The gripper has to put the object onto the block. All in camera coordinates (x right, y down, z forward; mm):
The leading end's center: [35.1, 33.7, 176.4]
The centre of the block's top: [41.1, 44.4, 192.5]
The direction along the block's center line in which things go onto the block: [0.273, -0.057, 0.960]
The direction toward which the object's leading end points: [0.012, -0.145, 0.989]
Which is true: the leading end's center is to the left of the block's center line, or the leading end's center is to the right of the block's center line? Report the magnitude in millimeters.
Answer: 1.6 mm left
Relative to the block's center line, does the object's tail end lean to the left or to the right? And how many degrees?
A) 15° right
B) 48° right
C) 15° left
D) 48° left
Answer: A
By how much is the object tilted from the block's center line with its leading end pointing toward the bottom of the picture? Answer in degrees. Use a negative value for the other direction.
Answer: -5
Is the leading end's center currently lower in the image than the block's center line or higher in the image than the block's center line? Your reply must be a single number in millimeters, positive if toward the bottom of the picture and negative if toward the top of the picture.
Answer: -11.6
